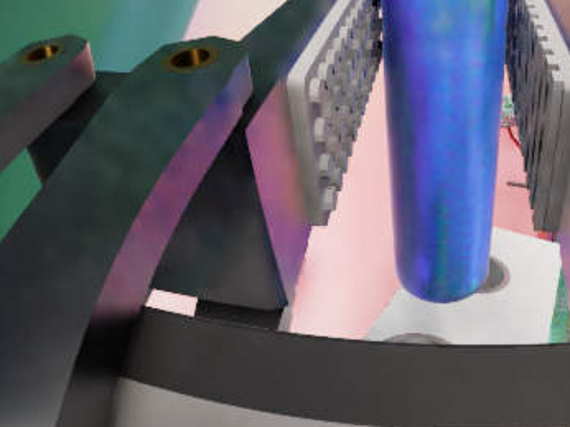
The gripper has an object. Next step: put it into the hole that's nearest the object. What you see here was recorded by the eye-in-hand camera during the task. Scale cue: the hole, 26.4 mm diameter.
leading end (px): [441, 272]
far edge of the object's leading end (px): [447, 242]
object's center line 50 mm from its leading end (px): [443, 114]
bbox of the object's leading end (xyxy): [397, 242, 486, 306]
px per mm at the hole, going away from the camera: 2.3
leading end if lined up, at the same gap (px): [443, 280]
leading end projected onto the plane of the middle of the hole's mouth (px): [421, 359]
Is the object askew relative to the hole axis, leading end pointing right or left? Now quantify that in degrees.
right, 7.9°
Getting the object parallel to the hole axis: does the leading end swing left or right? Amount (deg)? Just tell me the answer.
left, 7.9°
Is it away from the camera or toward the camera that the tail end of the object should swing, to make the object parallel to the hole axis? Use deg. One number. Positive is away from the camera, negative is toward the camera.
14.6
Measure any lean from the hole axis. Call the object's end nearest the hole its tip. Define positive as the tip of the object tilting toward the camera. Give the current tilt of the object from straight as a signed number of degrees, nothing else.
-14.6
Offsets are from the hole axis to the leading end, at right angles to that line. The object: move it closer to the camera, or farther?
Closer
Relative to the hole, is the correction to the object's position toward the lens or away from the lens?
Toward the lens
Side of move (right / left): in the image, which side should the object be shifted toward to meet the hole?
Right
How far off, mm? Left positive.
0.9 mm
